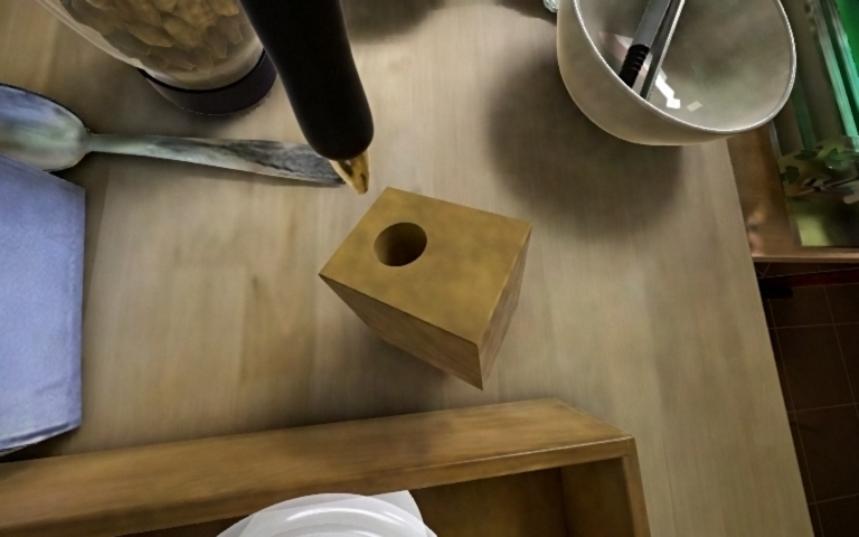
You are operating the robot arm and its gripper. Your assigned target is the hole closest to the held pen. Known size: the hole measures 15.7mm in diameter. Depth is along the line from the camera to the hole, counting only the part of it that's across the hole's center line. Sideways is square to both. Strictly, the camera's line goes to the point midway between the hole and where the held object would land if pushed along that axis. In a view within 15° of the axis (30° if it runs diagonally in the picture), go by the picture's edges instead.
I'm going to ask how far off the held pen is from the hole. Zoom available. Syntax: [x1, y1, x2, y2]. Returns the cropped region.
[180, 30, 530, 380]
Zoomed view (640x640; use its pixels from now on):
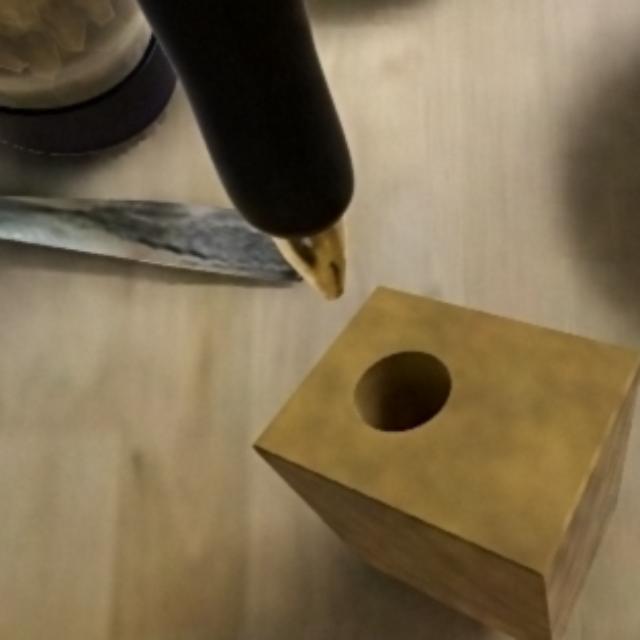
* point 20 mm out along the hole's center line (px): [359, 292]
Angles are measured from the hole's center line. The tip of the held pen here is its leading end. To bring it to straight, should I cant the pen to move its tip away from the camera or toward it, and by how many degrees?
Tip toward the camera, 12°
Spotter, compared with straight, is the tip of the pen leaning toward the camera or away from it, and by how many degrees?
Away from the camera, 12°
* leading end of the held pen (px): [332, 292]
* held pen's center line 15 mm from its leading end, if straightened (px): [277, 179]
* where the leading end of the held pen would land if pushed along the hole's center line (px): [381, 392]
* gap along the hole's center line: 21 mm
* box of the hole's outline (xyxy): [353, 351, 451, 432]
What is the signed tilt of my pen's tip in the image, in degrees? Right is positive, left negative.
-4°
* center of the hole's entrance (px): [401, 389]
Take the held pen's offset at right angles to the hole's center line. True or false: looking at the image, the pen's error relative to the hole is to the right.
False
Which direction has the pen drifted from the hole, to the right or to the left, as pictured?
It has drifted to the left.
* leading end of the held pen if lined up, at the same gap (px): [358, 288]
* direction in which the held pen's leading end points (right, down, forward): [0.02, 0.40, 0.91]
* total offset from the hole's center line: 3 mm
